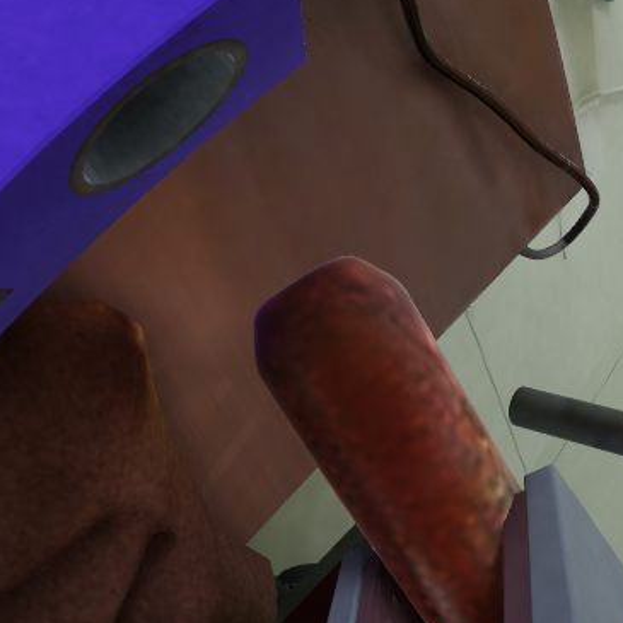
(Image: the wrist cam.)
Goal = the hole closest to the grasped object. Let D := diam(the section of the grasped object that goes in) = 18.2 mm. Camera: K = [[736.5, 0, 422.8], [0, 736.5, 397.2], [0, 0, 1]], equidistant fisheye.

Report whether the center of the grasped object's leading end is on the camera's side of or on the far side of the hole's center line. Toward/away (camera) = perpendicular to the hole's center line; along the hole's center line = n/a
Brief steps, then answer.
Leading end at (300, 280), hole at (160, 119)
Gap along the axis ≈ 24.5 mm
Pushed straight in, it lands at (160, 113)
Its miss has a component of 4.6 px towards the camera
Scale that way ≈ 2.96 px/mm
Offset = 4.6 / 2.96 = 1.6 mm
Final answer: camera's side

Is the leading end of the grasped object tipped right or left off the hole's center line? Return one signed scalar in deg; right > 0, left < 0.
9

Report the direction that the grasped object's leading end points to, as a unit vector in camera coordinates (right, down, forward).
[-0.50, -0.85, -0.16]

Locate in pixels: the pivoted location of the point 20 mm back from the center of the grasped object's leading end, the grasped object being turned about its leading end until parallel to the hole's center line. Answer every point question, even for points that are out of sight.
(419, 420)

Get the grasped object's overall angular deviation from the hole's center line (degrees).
9
